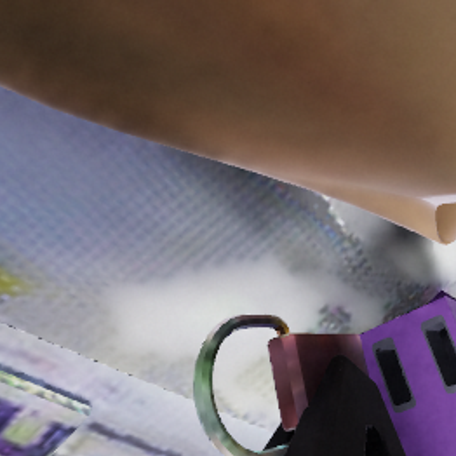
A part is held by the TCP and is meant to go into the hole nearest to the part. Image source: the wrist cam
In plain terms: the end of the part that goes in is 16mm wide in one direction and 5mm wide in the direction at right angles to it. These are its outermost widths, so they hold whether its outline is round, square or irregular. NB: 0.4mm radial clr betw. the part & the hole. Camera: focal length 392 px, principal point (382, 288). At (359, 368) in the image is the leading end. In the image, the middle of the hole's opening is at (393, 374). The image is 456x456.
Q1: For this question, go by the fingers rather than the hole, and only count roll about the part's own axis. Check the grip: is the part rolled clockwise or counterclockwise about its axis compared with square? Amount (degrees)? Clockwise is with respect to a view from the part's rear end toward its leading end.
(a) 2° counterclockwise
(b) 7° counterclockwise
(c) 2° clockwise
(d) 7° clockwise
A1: d
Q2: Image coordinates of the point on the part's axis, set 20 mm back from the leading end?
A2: (312, 376)
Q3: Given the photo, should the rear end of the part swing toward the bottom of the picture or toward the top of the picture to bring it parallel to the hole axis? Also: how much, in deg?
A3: 1° up
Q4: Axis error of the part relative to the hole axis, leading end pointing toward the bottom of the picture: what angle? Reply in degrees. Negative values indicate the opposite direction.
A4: -1
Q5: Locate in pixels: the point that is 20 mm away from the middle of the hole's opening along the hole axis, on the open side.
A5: (362, 380)
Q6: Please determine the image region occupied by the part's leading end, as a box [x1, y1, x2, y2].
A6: [342, 332, 376, 404]
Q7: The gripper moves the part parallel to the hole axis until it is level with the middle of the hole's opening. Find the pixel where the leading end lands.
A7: (392, 363)
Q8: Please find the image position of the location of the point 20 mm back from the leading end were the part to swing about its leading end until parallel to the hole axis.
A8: (312, 374)
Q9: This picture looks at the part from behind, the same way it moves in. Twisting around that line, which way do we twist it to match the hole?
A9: Counterclockwise.
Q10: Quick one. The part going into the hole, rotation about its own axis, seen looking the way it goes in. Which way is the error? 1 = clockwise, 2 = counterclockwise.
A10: 1
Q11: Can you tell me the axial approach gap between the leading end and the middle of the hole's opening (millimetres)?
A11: 21.3
